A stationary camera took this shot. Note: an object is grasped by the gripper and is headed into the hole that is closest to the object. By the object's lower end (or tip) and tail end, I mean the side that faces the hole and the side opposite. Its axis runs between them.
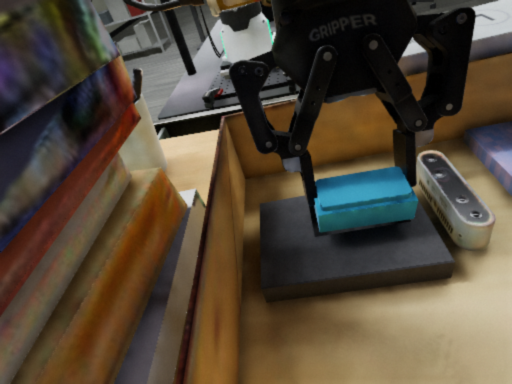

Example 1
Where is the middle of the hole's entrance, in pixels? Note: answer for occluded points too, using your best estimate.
[355, 211]
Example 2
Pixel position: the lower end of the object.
[360, 208]
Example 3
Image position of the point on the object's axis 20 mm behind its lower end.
[361, 189]
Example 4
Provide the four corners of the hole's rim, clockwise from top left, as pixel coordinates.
[308, 203], [394, 188], [411, 221], [314, 237]
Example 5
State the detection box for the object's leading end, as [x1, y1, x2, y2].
[312, 185, 414, 232]
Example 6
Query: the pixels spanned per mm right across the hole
1.4
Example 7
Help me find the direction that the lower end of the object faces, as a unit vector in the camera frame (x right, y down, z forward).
[0.20, 0.67, 0.71]
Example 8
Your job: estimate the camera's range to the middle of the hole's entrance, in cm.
25.8 cm
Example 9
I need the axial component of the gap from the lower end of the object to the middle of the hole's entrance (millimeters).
12 mm
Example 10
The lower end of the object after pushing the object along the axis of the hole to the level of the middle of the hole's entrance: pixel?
[360, 219]
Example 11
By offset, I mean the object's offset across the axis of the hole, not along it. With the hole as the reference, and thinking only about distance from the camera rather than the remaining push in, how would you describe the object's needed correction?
Further from the camera
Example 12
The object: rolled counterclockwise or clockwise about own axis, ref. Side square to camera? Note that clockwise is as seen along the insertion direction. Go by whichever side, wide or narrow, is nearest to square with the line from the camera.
counterclockwise
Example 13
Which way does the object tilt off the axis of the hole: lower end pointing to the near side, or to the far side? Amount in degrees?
far side, 6°
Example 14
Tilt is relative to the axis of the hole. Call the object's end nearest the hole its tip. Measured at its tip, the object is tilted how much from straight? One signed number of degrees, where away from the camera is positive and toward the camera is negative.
+6°
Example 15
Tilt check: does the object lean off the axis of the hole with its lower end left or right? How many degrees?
left, 3°
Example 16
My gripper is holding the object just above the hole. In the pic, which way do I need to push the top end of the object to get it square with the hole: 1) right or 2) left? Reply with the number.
2
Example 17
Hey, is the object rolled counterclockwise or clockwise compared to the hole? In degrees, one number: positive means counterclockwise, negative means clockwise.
0
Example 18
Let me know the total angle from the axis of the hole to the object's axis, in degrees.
6°
